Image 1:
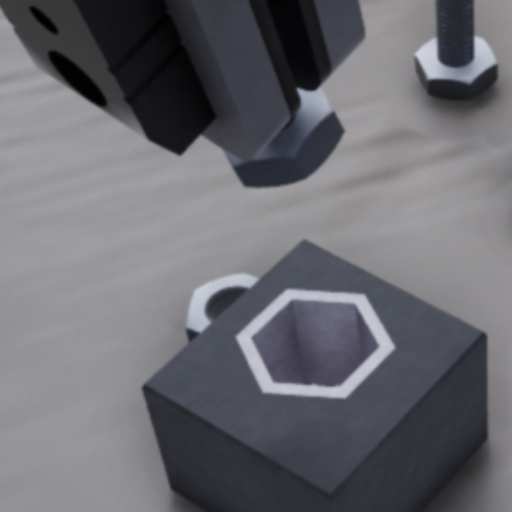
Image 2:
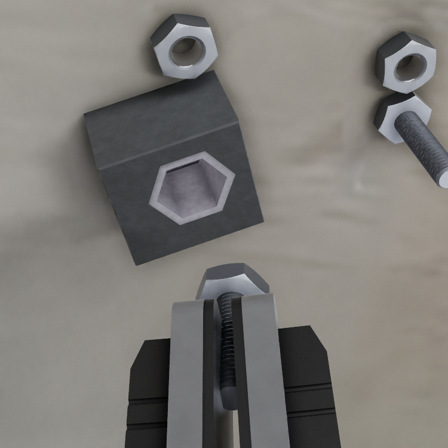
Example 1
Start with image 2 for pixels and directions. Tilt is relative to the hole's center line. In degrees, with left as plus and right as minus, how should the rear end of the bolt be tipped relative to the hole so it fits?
-13°

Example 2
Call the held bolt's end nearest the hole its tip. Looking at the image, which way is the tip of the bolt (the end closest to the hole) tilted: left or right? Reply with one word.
right

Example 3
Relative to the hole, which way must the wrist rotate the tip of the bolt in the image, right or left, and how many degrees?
Left, 13 degrees

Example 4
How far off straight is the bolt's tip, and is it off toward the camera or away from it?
11°, away from the camera

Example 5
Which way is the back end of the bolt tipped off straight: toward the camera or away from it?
The back end is tipped toward the camera.
